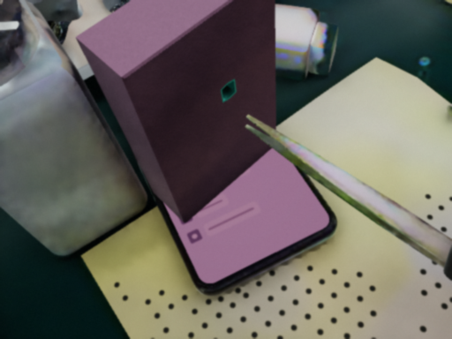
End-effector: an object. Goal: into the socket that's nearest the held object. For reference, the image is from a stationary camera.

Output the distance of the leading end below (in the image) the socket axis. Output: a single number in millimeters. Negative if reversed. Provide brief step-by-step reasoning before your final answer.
Leading end at (246,120), socket at (228,90)
Gap along the axis ≈ 12.4 mm
Pushed straight in, it lands at (225,103)
Its miss has a component of 12.5 px down in the image
Scale that way ≈ 2.5 px/mm
Offset = 12.5 / 2.5 = 5.0 mm
Answer: 5.0
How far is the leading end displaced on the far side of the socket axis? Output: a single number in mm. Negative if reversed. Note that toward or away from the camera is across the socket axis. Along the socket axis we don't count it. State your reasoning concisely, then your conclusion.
Leading end at (246,120), socket at (228,90)
Gap along the axis ≈ 12.4 mm
Pushed straight in, it lands at (225,103)
Its miss has a component of 5.0 px away from the camera
Scale that way ≈ 1.28 px/mm
Offset = 5.0 / 1.28 = 3.9 mm
Answer: 3.9
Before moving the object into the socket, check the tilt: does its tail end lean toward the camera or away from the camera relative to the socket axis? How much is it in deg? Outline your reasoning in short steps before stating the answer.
If it were straight, the object would be seen about 63° from end-on
It's seen about 66° from end-on
Its tail end leans 66 - 63 = 3° away from the camera, so its leading end points toward the camera
Answer: Away, 3°
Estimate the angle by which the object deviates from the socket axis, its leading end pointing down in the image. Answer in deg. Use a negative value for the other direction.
4
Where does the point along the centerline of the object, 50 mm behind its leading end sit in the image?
(354,191)
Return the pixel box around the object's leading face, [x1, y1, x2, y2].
[244, 113, 248, 127]
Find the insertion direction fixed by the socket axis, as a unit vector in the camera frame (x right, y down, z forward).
[-0.68, -0.59, 0.43]
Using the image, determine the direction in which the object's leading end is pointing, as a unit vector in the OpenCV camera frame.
[-0.74, -0.54, 0.39]
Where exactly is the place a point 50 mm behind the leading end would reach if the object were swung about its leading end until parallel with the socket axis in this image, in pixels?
(346,199)
